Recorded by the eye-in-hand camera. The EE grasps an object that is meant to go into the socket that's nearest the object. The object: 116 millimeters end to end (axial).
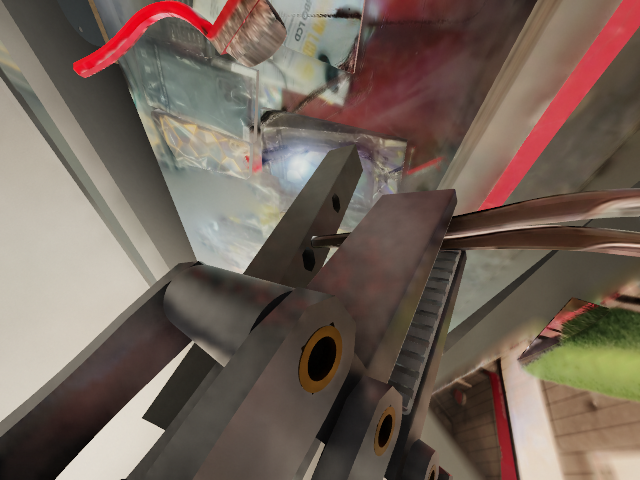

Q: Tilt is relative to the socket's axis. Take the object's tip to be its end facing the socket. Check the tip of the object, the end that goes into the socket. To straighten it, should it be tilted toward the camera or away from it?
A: Toward the camera
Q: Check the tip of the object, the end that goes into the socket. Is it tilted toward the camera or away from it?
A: Away from it
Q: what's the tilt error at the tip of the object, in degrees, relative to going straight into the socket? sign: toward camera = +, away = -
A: -5°
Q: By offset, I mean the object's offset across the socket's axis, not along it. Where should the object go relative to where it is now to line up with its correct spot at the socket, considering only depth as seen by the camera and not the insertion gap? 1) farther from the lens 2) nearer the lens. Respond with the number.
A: 2
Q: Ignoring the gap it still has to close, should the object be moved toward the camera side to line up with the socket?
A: Yes
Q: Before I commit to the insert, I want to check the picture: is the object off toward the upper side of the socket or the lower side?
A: It's off toward the upper side in the picture.
